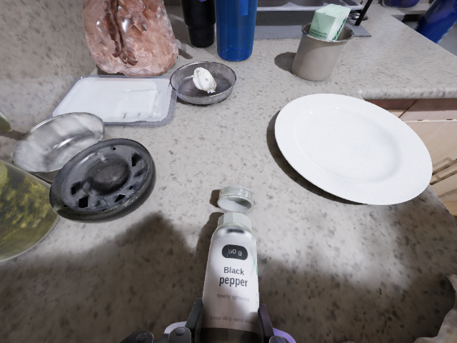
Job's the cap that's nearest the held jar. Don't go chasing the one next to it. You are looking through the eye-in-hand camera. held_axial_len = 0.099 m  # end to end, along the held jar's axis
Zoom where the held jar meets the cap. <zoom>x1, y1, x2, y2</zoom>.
<zoom>120, 153, 310, 343</zoom>
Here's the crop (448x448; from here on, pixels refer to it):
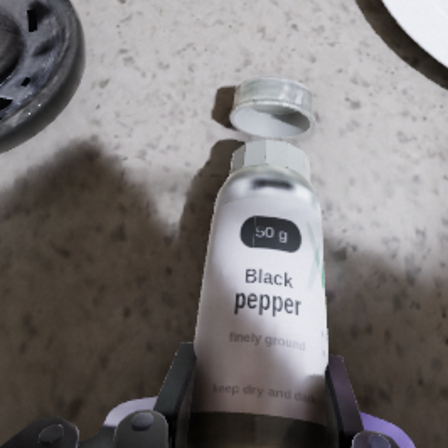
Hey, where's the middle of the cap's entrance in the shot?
x=271, y=122
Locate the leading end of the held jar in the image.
x=270, y=163
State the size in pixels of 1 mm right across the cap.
2.0
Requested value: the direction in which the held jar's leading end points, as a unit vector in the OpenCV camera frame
[0.07, -0.65, 0.76]
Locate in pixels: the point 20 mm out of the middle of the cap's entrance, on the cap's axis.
x=269, y=161
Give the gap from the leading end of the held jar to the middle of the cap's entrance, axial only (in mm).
21 mm
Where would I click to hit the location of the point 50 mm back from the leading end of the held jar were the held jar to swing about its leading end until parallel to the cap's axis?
x=262, y=287
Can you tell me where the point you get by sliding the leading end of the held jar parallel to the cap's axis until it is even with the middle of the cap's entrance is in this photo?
x=272, y=122
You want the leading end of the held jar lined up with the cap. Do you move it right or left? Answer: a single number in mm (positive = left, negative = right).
0
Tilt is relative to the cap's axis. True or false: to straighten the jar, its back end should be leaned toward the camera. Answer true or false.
false
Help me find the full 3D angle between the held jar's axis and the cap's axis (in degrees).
13°
